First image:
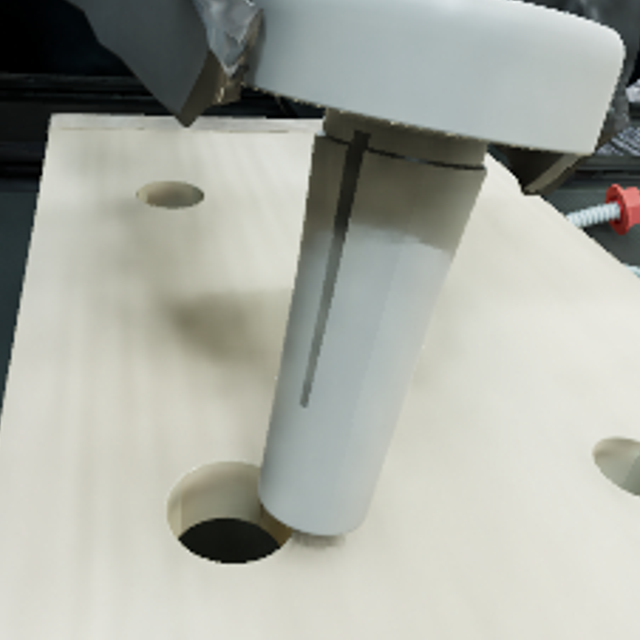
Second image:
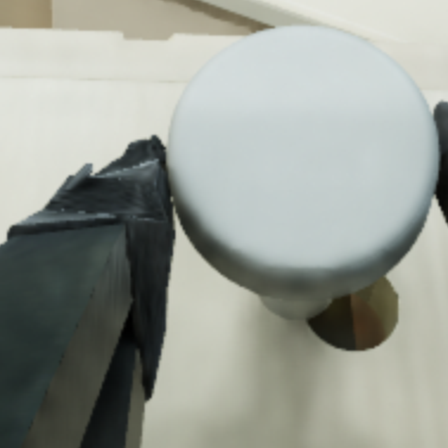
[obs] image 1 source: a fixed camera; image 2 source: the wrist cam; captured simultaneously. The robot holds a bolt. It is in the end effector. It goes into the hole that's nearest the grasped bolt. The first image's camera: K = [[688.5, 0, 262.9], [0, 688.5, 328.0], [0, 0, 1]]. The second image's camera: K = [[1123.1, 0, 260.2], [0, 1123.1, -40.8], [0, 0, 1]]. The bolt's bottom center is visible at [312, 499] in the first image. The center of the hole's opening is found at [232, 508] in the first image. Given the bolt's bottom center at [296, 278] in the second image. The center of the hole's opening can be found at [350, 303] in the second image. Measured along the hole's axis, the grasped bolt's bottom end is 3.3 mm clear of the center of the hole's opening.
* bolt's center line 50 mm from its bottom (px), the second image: [302, 157]
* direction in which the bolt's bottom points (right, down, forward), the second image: [0.01, 0.54, 0.84]
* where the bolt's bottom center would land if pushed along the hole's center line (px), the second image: [293, 288]
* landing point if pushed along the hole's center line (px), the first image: [308, 517]

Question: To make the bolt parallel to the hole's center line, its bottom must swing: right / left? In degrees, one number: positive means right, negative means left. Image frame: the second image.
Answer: -3

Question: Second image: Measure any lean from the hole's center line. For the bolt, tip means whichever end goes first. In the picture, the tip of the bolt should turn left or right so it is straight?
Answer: left

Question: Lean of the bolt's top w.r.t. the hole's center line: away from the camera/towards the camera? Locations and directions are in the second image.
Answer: towards
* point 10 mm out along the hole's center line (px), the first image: [237, 450]
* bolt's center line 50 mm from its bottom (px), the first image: [420, 70]
